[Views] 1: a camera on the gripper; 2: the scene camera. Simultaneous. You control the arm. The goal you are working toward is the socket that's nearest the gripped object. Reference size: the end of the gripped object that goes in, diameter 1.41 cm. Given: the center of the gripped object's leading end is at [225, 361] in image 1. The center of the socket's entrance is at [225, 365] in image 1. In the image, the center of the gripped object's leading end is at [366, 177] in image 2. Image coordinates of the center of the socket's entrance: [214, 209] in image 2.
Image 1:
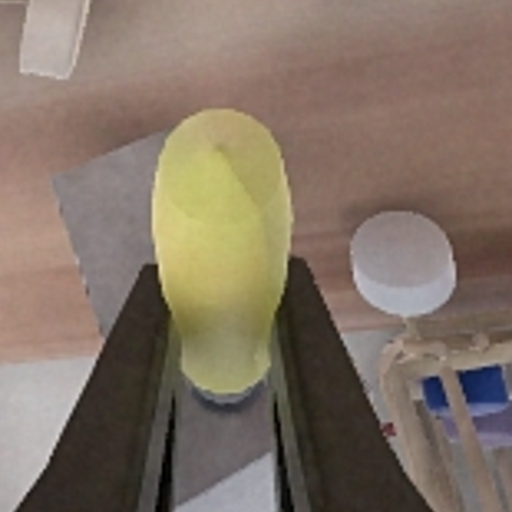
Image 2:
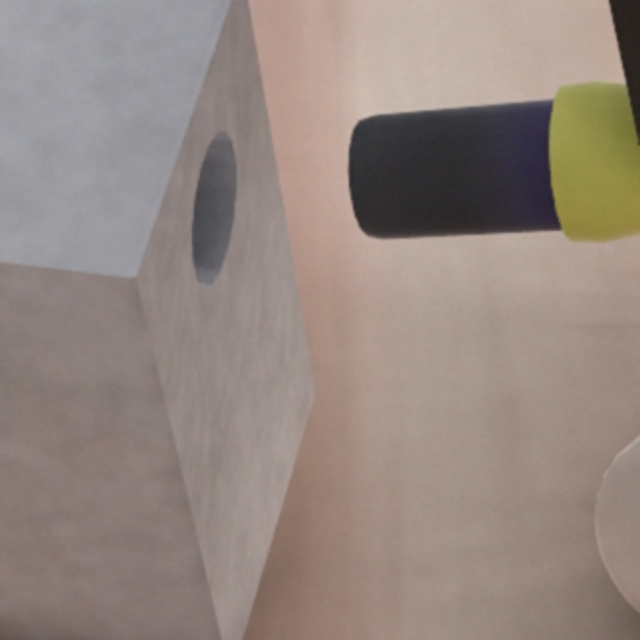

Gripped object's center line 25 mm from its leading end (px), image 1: [222, 327]
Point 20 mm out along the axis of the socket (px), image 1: [221, 321]
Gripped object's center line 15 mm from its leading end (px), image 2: [498, 168]
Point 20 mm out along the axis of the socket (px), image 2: [386, 228]
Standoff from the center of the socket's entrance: 18 mm
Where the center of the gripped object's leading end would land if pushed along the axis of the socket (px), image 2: [213, 161]
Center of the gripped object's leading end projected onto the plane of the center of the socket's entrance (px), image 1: [228, 398]
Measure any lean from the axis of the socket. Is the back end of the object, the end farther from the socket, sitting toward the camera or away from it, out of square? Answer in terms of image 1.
Toward the camera
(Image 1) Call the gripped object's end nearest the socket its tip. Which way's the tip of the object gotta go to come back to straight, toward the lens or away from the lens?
Toward
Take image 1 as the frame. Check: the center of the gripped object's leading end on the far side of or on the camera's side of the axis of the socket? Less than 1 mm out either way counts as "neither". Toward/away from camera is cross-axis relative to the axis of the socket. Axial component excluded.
Camera's side
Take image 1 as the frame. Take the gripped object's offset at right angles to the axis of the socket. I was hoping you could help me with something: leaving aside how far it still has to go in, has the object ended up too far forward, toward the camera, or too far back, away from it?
forward
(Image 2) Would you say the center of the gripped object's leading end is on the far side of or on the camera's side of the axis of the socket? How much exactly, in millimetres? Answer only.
3 mm to the camera's side
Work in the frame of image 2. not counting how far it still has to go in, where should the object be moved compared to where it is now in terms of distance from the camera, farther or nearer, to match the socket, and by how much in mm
farther, 3 mm
